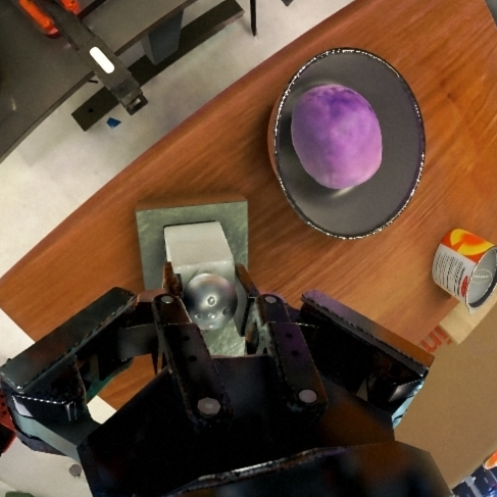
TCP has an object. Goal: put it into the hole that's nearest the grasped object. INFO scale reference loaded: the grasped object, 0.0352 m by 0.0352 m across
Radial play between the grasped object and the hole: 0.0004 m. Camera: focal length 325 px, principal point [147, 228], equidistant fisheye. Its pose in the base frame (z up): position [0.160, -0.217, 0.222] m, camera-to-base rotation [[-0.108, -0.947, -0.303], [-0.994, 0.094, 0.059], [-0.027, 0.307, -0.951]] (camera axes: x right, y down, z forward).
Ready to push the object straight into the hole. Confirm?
Yes. It's lined up and straight, so push it straight in.
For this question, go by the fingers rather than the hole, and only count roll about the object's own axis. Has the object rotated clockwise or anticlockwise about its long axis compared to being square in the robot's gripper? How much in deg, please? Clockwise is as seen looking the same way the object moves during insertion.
8° anticlockwise
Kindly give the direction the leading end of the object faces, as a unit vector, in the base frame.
[-0.03, 0.00, -1.00]
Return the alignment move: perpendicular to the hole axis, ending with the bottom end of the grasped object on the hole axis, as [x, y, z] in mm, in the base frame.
[0.2, 0.5, 0.0]
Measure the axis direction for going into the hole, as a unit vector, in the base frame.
[0.00, 0.00, -1.00]
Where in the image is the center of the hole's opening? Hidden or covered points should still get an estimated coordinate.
[193, 249]
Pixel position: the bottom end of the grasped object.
[193, 250]
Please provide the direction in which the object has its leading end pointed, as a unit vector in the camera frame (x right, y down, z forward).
[0.03, -0.28, 0.96]
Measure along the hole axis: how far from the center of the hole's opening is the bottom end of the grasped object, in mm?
0.7 mm
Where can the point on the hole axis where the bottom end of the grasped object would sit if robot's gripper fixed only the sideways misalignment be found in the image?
[193, 249]
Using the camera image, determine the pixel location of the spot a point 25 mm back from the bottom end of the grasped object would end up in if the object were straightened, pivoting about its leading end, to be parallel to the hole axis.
[198, 266]
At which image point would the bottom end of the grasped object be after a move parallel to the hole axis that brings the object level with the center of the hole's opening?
[193, 249]
